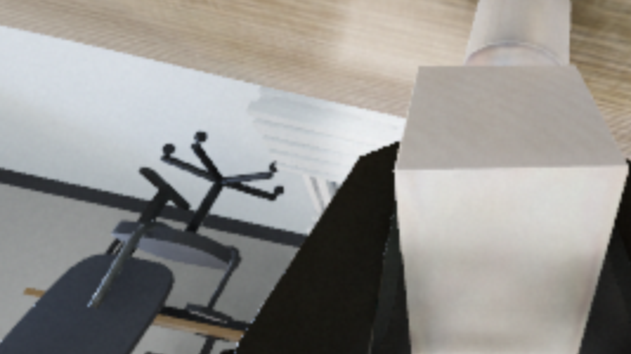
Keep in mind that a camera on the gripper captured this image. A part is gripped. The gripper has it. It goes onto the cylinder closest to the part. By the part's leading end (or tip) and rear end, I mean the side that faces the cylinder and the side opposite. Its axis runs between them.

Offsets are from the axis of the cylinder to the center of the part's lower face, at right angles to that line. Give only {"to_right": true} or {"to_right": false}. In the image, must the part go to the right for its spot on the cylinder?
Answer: {"to_right": true}
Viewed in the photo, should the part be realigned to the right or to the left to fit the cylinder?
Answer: Right
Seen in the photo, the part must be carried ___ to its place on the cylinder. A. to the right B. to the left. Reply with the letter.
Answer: A
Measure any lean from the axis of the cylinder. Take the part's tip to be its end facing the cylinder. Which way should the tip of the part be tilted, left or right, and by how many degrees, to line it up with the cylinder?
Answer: Right, 10 degrees
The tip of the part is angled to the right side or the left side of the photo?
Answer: It is angled to the left side.
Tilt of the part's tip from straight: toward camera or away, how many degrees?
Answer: Away, 22°
